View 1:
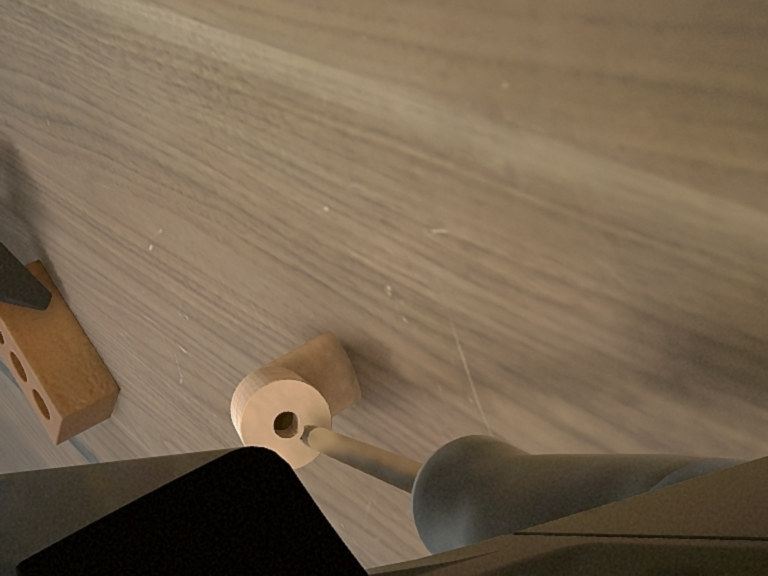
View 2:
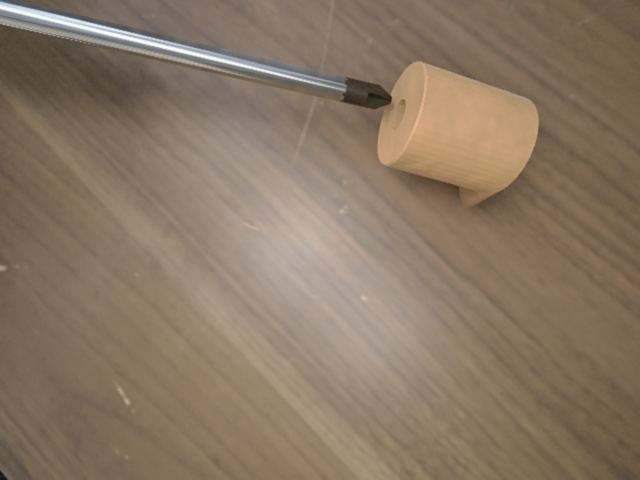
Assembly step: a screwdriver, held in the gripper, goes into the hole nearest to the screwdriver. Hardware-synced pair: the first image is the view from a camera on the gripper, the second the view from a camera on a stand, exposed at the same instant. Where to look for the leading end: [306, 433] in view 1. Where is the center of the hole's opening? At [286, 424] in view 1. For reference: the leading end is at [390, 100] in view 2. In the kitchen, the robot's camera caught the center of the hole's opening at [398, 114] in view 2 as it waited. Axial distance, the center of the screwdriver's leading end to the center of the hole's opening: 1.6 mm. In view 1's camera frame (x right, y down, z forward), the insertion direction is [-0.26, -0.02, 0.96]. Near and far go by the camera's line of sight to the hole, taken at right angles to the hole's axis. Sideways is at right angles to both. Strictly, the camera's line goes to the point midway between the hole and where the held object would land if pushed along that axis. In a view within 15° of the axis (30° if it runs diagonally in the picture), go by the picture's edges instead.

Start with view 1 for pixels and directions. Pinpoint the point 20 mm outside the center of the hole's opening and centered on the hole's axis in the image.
[297, 437]
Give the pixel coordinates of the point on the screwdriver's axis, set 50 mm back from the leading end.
[360, 455]
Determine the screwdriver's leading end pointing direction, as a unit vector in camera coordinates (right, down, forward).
[-0.35, 0.05, 0.94]
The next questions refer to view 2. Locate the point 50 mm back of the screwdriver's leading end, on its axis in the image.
[209, 58]
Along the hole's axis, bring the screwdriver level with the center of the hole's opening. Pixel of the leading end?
[396, 102]
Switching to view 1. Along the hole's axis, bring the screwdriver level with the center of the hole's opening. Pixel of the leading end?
[305, 432]
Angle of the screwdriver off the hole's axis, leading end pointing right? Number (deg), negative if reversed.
-5.2
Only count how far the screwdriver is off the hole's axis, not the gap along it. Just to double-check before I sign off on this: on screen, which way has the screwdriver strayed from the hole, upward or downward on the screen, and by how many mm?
Downward, 2.7 mm
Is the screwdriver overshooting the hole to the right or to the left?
right
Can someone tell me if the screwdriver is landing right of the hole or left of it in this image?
It's landing right of it.
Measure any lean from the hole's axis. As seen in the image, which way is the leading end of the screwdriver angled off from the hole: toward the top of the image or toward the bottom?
bottom
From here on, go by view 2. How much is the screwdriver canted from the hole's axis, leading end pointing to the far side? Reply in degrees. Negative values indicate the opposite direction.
-5.4
